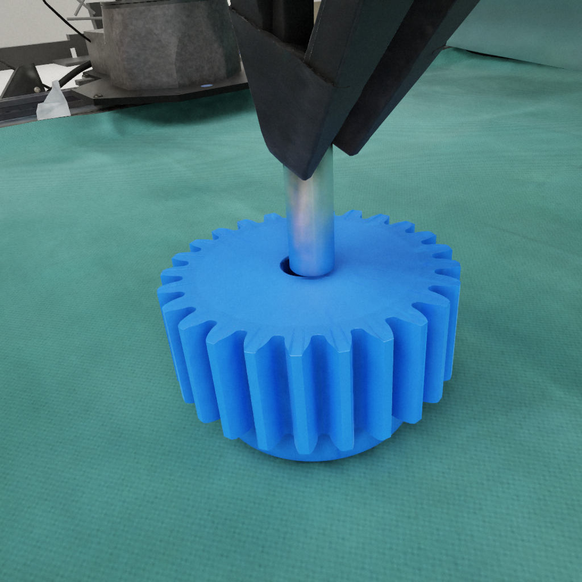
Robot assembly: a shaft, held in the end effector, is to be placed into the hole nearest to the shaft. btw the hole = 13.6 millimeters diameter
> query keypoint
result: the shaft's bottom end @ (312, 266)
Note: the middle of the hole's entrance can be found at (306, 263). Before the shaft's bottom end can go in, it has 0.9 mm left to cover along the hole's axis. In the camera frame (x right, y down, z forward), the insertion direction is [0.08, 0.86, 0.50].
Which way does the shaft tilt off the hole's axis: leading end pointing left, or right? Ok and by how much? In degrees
left, 1°

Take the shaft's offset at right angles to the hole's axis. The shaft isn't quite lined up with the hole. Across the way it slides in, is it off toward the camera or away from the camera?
toward

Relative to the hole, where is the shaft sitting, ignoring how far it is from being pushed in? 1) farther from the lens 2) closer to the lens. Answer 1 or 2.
2

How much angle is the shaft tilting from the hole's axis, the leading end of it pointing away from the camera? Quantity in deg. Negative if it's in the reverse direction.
1

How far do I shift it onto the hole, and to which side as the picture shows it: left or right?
1.5 mm to the left

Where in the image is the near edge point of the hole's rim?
(307, 275)

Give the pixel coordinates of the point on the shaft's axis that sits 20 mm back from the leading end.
(309, 195)

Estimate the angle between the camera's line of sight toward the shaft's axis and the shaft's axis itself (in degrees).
61°

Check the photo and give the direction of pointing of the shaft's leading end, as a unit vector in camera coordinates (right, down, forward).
[0.06, 0.86, 0.52]

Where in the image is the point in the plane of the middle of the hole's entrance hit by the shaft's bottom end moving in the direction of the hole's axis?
(312, 269)

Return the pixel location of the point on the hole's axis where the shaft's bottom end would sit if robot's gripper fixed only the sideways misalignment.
(306, 260)

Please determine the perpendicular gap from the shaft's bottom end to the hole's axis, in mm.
3.9 mm

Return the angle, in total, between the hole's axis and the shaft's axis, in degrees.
1°
